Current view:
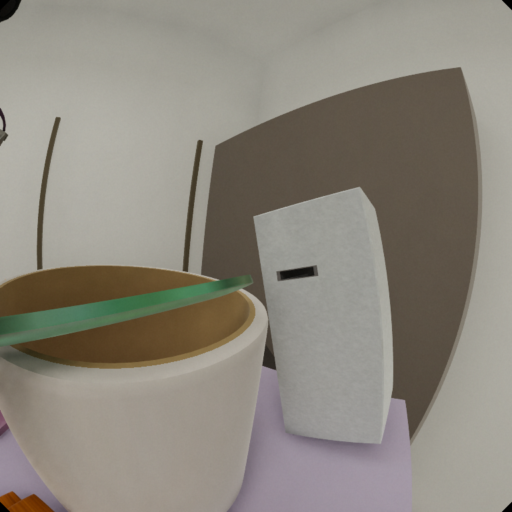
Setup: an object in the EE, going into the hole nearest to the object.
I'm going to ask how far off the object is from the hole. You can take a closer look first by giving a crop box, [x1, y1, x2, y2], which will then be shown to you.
[50, 120, 360, 430]
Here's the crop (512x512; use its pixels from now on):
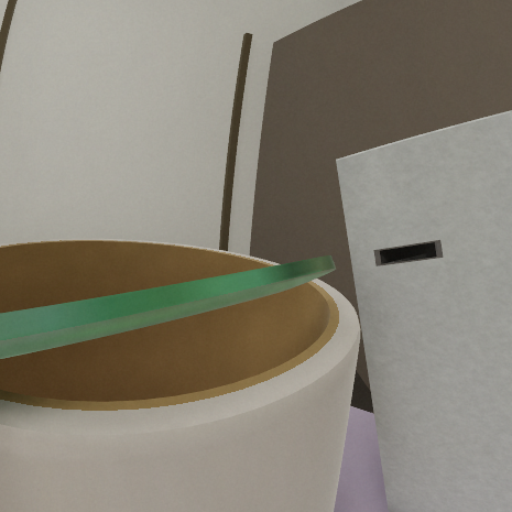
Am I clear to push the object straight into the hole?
Not yet. Twist the object 14 degrees clockwise, as seen from its back end. Then push it straight in.
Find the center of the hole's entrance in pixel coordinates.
[407, 253]
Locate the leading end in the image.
[316, 271]
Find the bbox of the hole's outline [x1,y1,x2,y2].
[379, 242, 436, 264]
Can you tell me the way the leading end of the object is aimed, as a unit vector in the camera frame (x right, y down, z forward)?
[0.54, -0.05, 0.84]
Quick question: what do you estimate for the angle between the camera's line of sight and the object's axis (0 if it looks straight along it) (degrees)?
38 degrees
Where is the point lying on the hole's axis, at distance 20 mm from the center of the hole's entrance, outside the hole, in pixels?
[363, 263]
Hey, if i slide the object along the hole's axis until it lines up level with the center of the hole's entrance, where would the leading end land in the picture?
[405, 253]
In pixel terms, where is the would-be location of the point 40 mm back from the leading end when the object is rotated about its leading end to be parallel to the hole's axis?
[63, 316]
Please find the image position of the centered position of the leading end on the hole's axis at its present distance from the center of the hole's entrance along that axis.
[318, 272]
